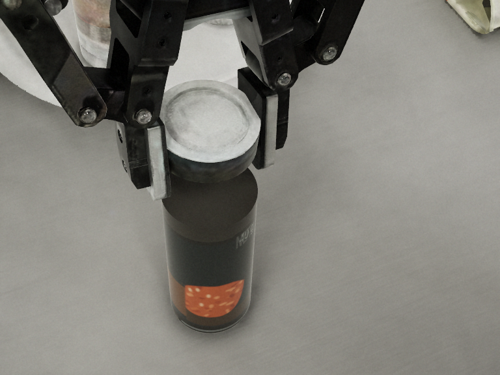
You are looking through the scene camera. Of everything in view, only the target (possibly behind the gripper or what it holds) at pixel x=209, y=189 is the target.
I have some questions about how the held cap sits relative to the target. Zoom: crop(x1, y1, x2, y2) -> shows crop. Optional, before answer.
crop(70, 30, 310, 270)
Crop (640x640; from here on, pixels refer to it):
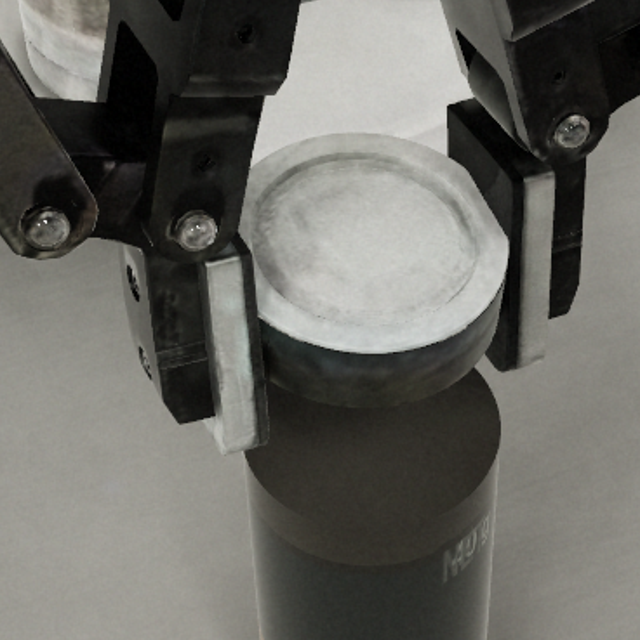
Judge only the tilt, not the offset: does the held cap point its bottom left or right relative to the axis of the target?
Left
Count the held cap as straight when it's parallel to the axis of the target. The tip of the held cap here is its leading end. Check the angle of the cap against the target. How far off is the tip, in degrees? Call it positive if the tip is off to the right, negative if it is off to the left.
-4.1°
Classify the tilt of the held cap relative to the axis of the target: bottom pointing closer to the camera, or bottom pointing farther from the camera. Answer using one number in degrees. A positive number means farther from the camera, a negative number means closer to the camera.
1.5
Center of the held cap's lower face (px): [359, 296]
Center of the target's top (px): [371, 425]
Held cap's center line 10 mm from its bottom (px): [363, 249]
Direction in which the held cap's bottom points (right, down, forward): [-0.11, 0.60, 0.79]
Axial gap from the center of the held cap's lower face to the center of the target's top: 29.4 mm
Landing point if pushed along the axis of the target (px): [361, 422]
